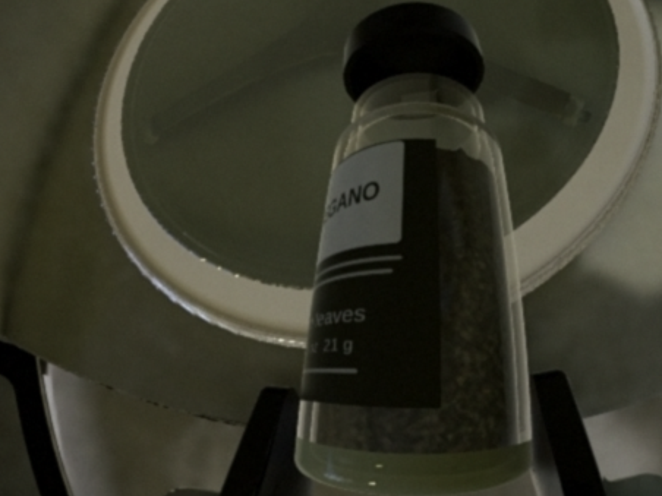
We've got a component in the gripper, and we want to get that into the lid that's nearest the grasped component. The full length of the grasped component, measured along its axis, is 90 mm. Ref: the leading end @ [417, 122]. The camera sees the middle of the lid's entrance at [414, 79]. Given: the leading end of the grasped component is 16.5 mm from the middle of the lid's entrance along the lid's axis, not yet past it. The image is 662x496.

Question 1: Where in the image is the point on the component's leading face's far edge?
[421, 161]

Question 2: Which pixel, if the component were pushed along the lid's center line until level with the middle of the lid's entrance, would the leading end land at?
[413, 79]

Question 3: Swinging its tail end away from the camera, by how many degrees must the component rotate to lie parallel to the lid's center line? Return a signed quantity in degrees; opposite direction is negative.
9

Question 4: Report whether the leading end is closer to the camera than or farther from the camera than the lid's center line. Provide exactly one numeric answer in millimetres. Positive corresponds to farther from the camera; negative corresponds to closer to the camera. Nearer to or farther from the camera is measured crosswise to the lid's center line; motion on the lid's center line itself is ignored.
-0.5

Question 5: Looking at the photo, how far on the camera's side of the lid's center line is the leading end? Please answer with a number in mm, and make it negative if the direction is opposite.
0.5

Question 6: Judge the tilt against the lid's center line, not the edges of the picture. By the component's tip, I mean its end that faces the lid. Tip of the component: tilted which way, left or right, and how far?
4° to the right

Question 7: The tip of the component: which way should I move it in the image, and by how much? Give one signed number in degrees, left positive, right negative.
4°

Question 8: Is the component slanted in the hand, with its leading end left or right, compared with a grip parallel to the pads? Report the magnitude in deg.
Right, 4°
